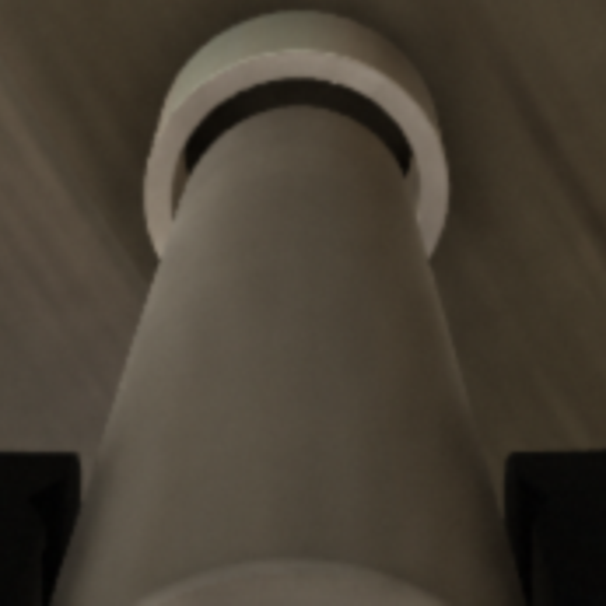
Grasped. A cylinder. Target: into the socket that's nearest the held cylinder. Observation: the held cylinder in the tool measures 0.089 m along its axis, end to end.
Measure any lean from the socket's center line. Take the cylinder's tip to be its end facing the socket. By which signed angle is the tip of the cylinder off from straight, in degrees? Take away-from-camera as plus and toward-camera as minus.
+11°
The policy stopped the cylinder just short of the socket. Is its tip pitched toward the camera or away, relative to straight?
Its tip is pitched away from the camera.
